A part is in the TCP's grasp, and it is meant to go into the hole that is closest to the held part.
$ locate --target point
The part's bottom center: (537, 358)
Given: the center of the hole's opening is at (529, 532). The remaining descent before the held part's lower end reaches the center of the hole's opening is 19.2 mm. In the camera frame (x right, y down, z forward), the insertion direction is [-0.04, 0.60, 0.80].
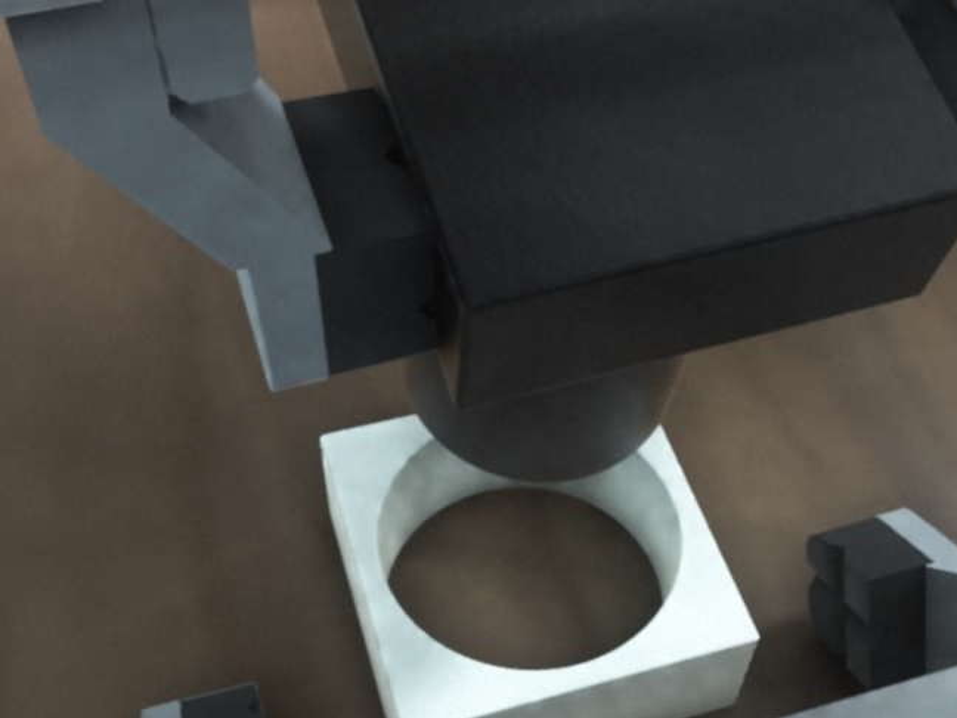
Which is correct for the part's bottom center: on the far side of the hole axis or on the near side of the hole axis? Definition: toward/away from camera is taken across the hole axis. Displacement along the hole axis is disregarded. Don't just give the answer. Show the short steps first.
Bottom at (537, 358), hole at (529, 532)
Gap along the axis ≈ 19.2 mm
Pushed straight in, it lands at (531, 445)
Its miss has a component of 86.1 px to the far side
Scale that way ≈ 5.98 px/mm
Offset = 86.1 / 5.98 = 14.4 mm
Final answer: far side
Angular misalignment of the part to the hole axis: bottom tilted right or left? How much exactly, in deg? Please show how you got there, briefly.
Bottom at (537, 358)
50 mm back along its center line: (589, 106)
If it were straight, that would be at (561, 39)
The difference has a component of 33.1 px right
At about 10.15 px/mm, that's 33.1 / 10.15 = 3.3 mm
Its rear end leans asin(3.3 / 50) = 4° that way, so its bottom points left
Final answer: 4° left
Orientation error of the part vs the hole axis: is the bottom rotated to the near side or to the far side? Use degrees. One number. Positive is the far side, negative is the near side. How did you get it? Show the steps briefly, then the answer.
If it were straight, the part would be seen about 40° from end-on
It's seen about 30° from end-on
Its rear end leans 40 - 30 = 10° to the near side, so its bottom points to the far side
Final answer: 10
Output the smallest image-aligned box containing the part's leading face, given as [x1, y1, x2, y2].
[399, 243, 674, 484]
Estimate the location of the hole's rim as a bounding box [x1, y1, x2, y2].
[378, 411, 680, 670]
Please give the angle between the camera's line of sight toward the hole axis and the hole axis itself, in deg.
33
